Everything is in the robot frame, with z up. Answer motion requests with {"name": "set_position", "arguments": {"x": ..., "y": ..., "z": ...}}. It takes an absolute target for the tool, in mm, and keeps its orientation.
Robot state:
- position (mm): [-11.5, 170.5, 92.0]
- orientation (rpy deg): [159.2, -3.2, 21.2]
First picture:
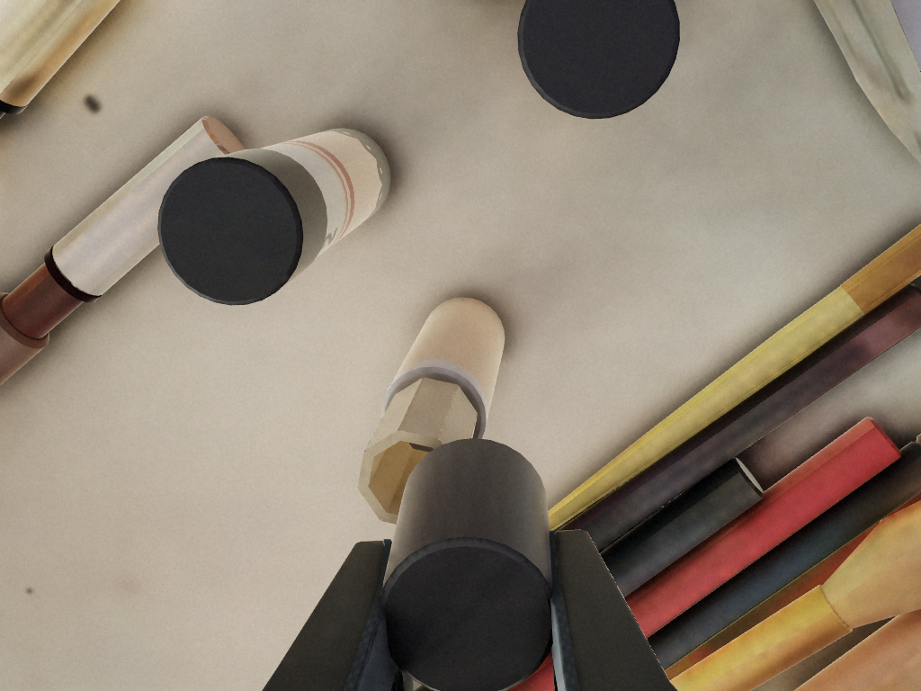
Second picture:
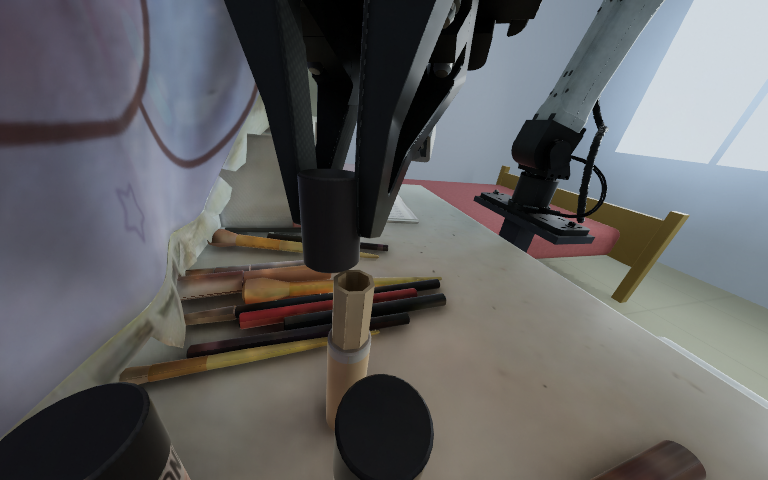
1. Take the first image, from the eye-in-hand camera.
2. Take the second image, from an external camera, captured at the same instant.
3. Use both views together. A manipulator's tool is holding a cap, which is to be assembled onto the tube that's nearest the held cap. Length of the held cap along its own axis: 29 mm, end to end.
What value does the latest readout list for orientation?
[159.2, -3.2, 21.2]
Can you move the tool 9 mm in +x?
{"name": "set_position", "arguments": {"x": -2.5, "y": 170.5, "z": 92.0}}
